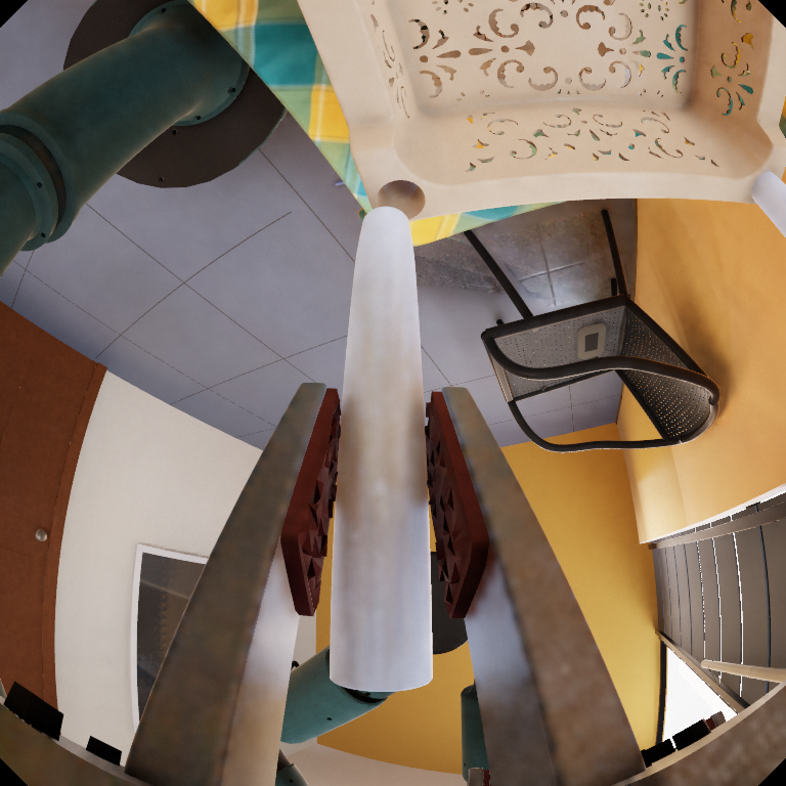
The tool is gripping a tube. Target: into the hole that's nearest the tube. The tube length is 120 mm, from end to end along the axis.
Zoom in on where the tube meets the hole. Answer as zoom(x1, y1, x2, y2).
zoom(290, 130, 520, 360)
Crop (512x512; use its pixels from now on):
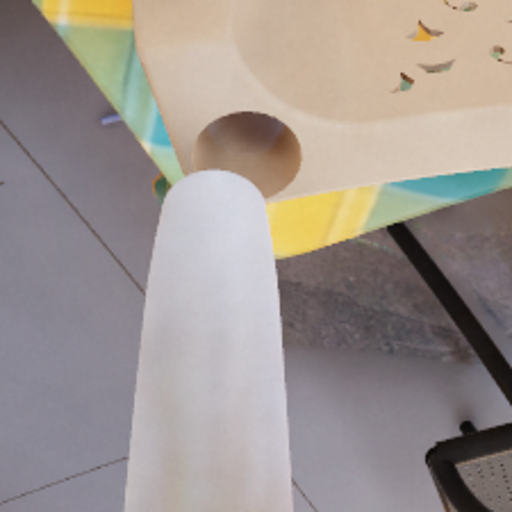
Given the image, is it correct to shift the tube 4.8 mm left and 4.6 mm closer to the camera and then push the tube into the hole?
Not yet. That move goes the wrong way. Shift the tube 4.8 mm right and 4.6 mm closer to the camera. Then guide it straight in.
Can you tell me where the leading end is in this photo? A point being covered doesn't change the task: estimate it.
(214, 211)
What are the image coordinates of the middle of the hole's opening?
(246, 157)
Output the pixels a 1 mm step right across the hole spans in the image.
6.7
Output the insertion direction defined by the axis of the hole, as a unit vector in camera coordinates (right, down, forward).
[0.00, -0.88, 0.48]
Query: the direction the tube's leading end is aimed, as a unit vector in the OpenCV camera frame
[0.00, -0.87, 0.50]
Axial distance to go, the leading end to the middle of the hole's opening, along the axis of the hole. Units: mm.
8.0 mm
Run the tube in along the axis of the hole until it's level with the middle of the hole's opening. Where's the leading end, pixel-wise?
(214, 182)
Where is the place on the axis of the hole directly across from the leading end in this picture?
(247, 185)
